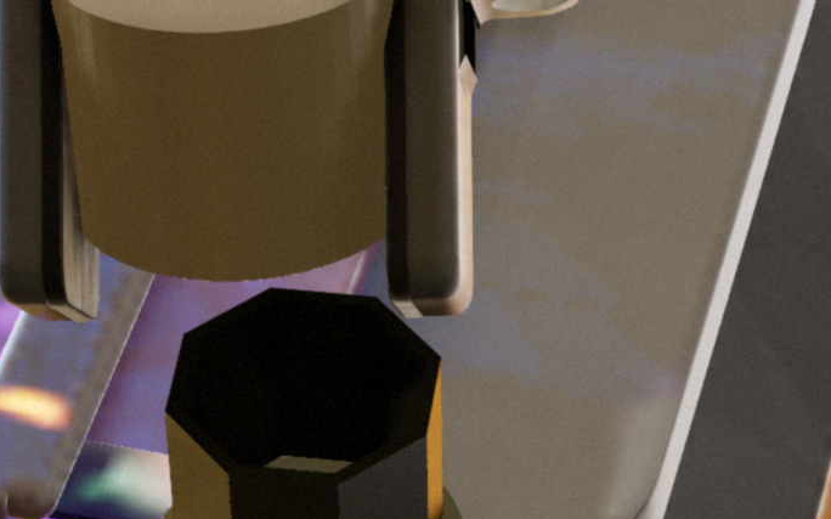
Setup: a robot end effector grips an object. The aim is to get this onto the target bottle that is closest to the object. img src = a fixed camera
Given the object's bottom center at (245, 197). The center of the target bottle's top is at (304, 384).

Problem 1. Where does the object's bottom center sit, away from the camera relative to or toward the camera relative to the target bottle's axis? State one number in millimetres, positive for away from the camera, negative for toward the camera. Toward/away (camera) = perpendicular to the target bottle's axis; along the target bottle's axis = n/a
9
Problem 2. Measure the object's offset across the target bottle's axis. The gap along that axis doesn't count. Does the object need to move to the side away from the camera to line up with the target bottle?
No
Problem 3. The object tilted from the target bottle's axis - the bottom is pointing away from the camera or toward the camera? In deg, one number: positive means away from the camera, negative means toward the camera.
-14
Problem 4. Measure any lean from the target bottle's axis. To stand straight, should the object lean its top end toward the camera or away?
toward
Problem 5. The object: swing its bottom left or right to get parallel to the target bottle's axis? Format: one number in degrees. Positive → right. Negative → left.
-2
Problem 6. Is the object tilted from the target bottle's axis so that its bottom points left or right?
Right
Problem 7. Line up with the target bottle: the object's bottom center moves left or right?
Right
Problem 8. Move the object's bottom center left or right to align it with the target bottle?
Right
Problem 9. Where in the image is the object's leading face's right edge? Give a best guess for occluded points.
(417, 185)
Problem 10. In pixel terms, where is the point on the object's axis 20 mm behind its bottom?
(228, 4)
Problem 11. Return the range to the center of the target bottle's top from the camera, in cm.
39.9 cm
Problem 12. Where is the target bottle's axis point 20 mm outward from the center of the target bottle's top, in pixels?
(297, 231)
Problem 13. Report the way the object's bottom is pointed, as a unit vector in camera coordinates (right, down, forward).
[0.04, 0.83, 0.55]
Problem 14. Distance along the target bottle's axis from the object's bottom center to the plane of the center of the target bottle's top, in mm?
16 mm
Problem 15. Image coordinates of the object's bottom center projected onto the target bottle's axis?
(299, 265)
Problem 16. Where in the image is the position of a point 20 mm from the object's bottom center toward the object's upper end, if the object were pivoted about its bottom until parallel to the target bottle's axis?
(236, 35)
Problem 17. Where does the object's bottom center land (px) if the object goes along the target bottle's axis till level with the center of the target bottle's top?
(252, 316)
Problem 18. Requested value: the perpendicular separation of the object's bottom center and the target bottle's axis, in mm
10 mm
